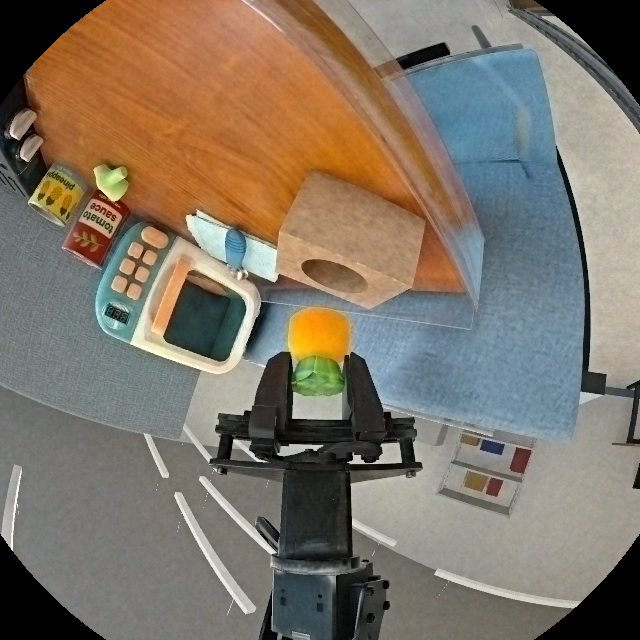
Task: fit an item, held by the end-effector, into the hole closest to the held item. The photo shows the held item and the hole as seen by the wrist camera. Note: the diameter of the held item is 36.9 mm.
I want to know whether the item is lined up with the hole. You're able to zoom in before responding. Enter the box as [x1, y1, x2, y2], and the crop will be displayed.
[210, 180, 450, 420]
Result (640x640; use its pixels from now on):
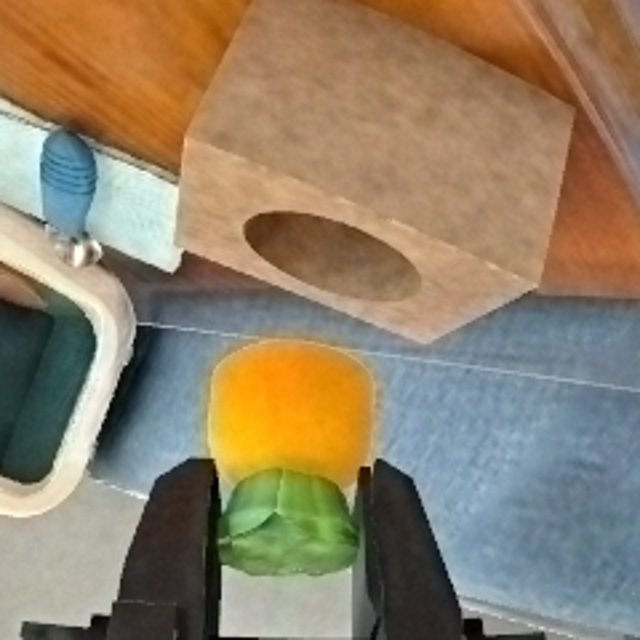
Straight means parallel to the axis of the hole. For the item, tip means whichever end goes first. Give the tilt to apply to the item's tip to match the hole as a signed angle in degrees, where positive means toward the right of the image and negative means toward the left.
+14°
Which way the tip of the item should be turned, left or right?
It should be turned to the right.
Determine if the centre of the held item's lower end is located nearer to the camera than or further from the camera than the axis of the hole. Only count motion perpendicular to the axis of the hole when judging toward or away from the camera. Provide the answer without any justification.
further
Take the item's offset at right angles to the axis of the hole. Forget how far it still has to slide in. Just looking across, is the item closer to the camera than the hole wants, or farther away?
farther away
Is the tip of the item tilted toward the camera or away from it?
away
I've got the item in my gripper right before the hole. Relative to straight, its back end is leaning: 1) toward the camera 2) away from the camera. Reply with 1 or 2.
1
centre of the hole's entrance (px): (331, 260)
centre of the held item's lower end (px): (293, 380)
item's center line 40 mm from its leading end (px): (284, 549)
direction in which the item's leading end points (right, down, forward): [0.05, -0.87, 0.50]
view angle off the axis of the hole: 68°
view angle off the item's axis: 61°
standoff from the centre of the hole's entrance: 26 mm
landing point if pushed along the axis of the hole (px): (328, 280)
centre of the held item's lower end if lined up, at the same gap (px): (293, 367)
